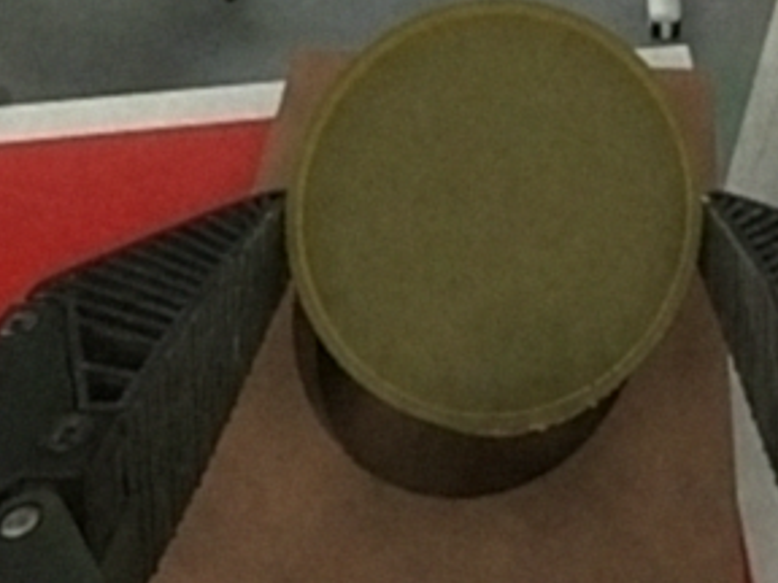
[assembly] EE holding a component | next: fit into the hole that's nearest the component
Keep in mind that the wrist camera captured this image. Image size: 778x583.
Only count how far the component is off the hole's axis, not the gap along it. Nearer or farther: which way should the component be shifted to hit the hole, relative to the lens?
Nearer

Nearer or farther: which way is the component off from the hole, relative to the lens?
Farther

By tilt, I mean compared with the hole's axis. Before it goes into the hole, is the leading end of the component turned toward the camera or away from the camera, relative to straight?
away

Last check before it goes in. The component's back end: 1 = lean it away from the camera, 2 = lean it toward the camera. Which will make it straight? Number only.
1

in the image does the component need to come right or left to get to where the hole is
left

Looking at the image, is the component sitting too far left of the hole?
No
